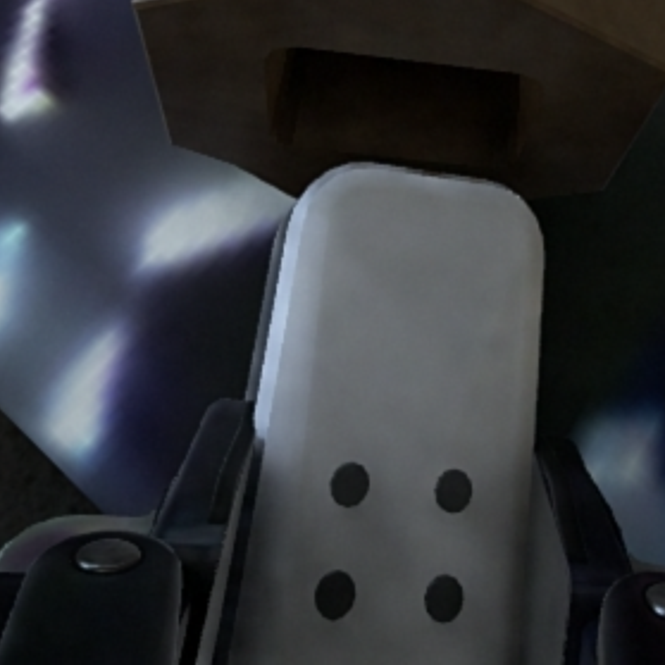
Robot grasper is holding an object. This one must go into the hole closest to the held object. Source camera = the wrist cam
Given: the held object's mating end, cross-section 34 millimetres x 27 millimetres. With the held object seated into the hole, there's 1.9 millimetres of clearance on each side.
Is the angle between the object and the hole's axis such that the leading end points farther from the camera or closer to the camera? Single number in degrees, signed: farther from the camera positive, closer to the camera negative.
-11.5
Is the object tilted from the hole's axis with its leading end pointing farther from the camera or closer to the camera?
closer
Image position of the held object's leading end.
[412, 183]
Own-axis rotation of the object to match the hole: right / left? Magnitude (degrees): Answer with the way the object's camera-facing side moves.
left, 9.7°
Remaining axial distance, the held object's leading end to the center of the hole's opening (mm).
7.6 mm
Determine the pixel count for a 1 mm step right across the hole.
7.0
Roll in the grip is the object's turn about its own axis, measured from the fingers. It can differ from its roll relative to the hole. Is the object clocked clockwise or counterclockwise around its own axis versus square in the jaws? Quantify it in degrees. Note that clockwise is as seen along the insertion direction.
clockwise, 10.1°
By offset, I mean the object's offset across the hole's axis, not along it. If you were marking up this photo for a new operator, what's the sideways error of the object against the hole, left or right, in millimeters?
Right, 2.9 mm
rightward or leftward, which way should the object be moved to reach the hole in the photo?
leftward
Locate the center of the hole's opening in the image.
[400, 113]
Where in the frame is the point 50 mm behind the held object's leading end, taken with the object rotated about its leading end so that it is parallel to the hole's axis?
[364, 624]
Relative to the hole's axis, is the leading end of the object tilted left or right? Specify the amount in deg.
right, 0.4°
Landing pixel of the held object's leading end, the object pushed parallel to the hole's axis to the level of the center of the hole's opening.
[418, 133]
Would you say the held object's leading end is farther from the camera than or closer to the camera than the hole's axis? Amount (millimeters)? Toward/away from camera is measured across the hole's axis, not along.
farther, 6.2 mm
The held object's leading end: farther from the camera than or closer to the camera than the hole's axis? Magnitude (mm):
farther, 6.2 mm
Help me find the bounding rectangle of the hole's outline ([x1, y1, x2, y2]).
[262, 42, 552, 170]
